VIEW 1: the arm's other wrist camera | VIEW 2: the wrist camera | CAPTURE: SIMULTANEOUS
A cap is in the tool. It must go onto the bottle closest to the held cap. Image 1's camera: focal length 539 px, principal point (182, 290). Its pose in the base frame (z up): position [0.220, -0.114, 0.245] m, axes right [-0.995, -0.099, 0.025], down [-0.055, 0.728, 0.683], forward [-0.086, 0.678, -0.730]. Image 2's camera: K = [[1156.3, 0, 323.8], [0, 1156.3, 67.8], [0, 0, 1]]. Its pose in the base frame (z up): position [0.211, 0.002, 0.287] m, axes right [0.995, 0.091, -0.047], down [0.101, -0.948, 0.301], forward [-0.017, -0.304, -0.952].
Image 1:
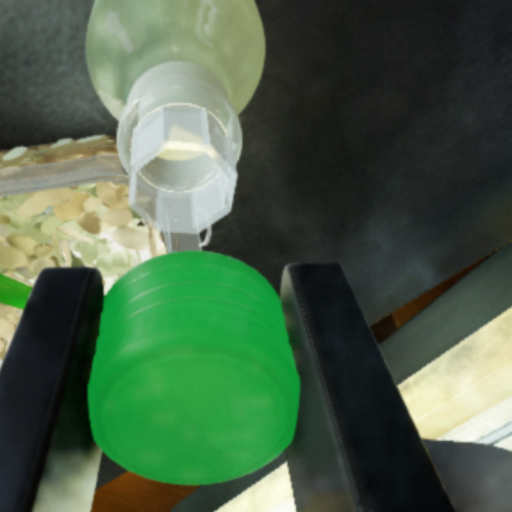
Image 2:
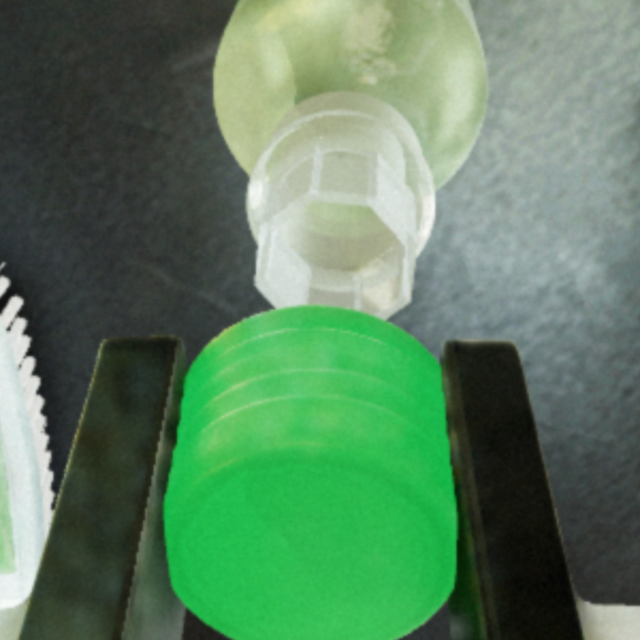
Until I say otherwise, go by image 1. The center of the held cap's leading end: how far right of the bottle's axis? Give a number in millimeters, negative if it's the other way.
0
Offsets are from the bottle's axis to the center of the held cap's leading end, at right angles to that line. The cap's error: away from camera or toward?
Away from the camera.
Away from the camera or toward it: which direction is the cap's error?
Away from the camera.
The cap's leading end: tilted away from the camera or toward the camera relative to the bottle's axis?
away
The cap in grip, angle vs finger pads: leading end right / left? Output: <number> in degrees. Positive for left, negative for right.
1.3
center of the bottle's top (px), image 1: (181, 190)
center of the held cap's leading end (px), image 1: (190, 323)
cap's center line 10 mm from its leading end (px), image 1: (192, 373)
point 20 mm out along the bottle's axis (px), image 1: (185, 262)
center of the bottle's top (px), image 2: (335, 264)
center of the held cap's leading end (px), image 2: (318, 403)
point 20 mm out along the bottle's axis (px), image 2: (328, 354)
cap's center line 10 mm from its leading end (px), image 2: (313, 484)
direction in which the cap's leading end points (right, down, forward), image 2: [0.03, -0.44, 0.90]
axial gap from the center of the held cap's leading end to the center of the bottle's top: 31 mm
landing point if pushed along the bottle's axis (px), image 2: (331, 252)
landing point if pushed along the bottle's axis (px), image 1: (184, 198)
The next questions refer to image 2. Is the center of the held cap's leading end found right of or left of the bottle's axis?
left
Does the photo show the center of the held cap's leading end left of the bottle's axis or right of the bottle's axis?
left
